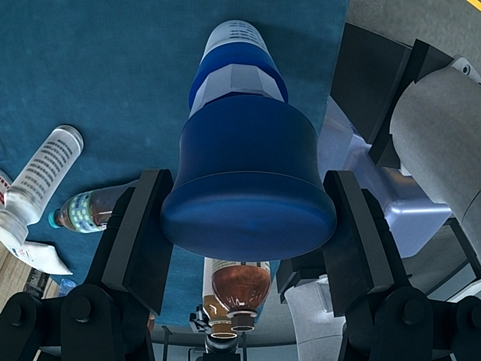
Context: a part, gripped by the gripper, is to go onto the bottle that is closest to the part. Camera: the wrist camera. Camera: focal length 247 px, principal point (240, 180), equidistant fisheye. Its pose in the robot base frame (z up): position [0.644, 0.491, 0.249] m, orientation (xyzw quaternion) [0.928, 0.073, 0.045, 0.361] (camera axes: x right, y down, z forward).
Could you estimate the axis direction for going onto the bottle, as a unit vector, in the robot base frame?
[0.00, 0.00, -1.00]
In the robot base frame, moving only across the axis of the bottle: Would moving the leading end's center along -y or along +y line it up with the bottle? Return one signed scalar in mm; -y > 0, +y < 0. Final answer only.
0.1
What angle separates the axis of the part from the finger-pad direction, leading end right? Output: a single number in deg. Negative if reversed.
0
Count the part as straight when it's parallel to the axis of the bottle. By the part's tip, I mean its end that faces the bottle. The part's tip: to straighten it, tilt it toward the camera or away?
Away, by 13°.
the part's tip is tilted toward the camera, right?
yes
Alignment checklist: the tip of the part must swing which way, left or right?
left
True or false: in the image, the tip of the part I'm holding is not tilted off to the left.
True
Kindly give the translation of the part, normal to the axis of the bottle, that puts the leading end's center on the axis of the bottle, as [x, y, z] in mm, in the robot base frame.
[-2.4, -0.1, 0.0]
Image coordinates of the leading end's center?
(248, 149)
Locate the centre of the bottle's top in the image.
(240, 138)
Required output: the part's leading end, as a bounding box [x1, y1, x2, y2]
[180, 94, 316, 186]
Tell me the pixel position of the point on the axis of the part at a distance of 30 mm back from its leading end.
(248, 233)
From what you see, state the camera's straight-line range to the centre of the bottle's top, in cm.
9.0 cm
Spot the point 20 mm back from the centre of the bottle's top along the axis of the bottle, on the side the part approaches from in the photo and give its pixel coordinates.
(242, 175)
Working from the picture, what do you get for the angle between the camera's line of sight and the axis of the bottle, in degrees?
33 deg
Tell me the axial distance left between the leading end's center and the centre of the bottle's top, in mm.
6.8 mm
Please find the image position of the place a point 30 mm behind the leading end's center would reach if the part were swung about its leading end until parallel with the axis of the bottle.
(255, 220)
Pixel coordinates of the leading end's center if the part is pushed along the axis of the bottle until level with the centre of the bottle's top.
(247, 139)
